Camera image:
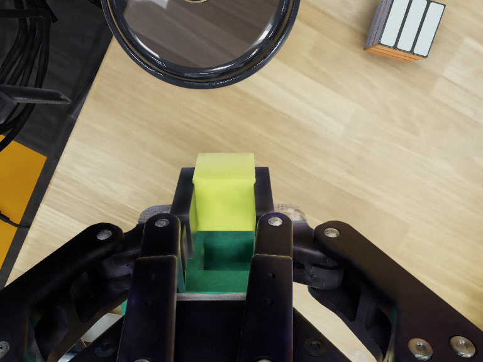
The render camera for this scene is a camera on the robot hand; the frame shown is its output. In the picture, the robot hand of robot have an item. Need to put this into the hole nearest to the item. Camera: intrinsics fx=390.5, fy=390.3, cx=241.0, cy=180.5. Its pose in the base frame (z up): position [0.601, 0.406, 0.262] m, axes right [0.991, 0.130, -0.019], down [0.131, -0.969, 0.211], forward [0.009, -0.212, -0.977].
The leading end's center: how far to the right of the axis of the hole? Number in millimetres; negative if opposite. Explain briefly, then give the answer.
Leading end at (226, 214), hole at (227, 253)
Gap along the axis ≈ 26.0 mm
Pushed straight in, it lands at (226, 259)
Its miss has a component of 0.7 px to the left
Scale that way ≈ 1.98 px/mm
Offset = 0.7 / 1.98 = 0.4 mm
Final answer: -0.4
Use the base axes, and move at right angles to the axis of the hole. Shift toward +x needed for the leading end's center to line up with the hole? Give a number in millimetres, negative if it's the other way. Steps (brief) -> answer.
Move to the right ≈ 0.3 mm, along [0.99, 0.14, -0.06]
Move away from the viewer ≈ 5.0 mm, along [-0.09, 0.23, -0.97]
x: 0.3 × 0.99 + 5.0 × -0.09 = -0.2 mm
Final answer: -0.2
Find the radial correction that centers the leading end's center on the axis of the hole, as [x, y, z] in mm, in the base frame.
[-0.1, 1.2, -4.9]
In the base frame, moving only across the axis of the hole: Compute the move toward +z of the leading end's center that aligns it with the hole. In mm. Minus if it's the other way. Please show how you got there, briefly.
Move to the right ≈ 0.3 mm, along [0.99, 0.14, -0.06]
Move away from the viewer ≈ 5.0 mm, along [-0.09, 0.23, -0.97]
z: 0.3 × -0.06 + 5.0 × -0.97 = -4.9 mm
Final answer: -4.9
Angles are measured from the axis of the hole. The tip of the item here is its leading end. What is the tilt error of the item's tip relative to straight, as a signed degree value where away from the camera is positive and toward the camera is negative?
+3°
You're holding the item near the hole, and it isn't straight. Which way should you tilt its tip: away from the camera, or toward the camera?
toward
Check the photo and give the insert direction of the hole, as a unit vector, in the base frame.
[0.12, -0.96, -0.24]
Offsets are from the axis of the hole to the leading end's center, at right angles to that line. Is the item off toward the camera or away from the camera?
toward the camera
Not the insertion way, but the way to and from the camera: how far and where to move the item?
5.0 mm farther from the camera
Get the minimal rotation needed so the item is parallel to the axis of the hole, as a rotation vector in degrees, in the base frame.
[-3, 0, 0]
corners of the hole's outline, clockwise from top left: (203, 238), (253, 238), (253, 270), (197, 270)
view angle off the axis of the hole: 53 degrees
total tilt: 3 degrees
